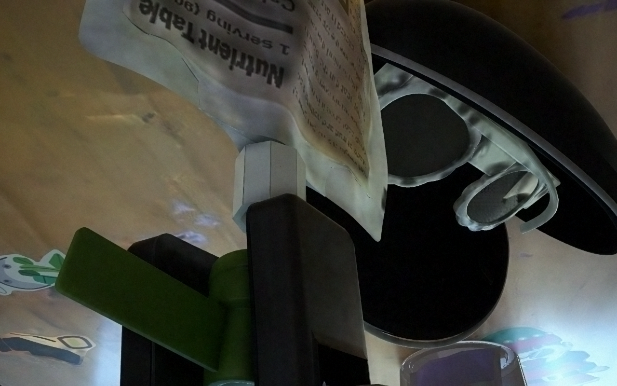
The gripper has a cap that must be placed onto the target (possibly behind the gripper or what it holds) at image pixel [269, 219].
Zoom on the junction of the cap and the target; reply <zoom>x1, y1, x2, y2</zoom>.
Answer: <zoom>120, 86, 420, 386</zoom>
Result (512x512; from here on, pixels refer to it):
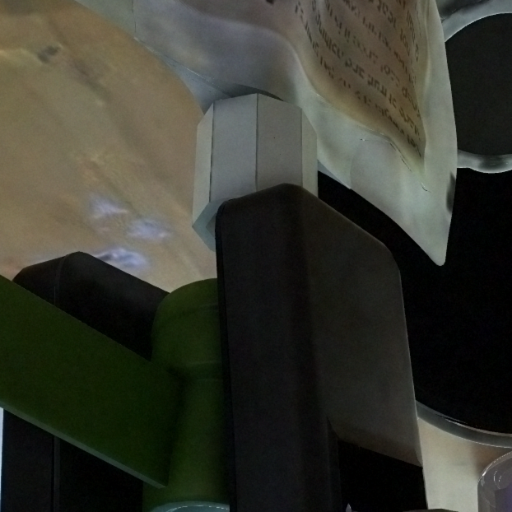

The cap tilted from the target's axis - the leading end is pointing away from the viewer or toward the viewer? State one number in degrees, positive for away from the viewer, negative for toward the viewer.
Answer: 2.3

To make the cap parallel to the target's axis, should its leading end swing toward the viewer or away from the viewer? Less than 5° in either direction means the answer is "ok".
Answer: ok

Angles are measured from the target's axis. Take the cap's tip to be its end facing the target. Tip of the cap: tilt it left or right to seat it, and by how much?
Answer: Left by 8.7°

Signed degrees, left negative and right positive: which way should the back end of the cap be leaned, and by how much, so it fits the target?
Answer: +8.7°

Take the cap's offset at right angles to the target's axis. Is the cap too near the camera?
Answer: No

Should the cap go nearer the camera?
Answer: Yes
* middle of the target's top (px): (255, 227)
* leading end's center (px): (251, 327)
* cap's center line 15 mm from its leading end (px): (223, 474)
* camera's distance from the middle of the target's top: 11.6 cm
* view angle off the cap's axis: 59.6°
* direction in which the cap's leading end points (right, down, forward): [0.12, -0.78, 0.61]

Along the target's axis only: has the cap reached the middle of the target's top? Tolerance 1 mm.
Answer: no
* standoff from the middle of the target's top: 10.8 mm
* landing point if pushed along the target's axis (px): (252, 231)
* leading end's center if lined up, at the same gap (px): (254, 323)
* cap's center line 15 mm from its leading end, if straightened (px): (249, 479)
